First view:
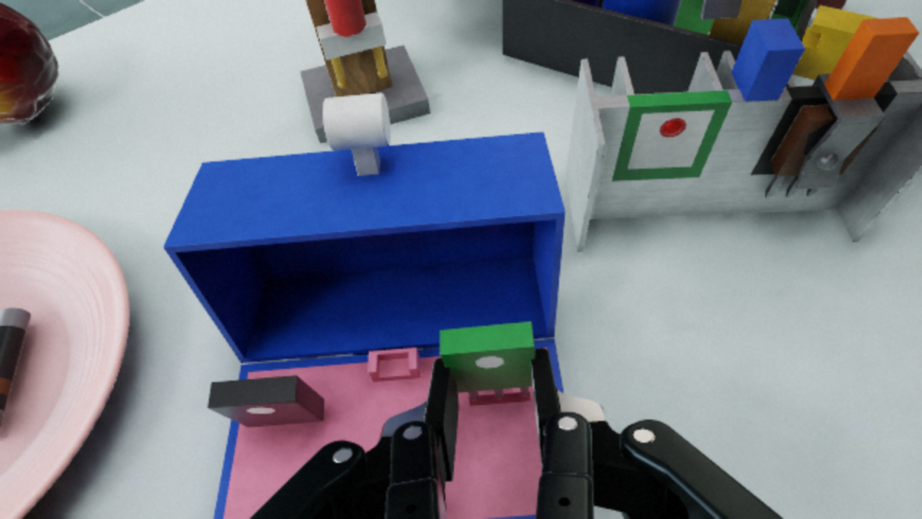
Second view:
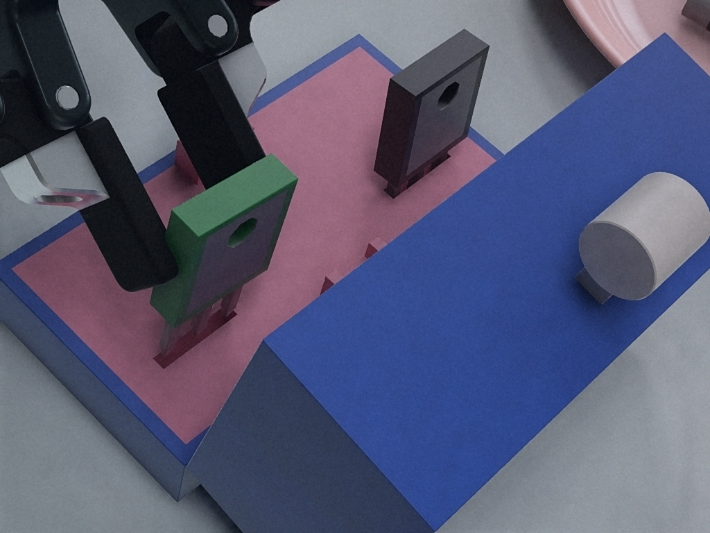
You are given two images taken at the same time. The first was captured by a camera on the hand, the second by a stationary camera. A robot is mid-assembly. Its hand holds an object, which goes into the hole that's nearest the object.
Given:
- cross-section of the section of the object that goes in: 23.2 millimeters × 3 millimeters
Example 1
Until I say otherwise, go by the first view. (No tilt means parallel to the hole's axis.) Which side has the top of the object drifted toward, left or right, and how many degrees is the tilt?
Left, 4.7°

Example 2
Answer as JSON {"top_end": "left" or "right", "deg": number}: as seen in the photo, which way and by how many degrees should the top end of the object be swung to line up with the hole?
{"top_end": "right", "deg": 4.7}

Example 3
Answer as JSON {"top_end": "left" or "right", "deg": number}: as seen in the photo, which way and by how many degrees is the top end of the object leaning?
{"top_end": "left", "deg": 4.7}

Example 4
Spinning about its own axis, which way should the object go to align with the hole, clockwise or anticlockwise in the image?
It should go anticlockwise.

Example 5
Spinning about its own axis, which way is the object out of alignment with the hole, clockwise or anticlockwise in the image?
It's out clockwise.

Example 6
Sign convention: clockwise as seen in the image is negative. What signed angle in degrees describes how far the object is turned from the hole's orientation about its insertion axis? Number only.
-1.5
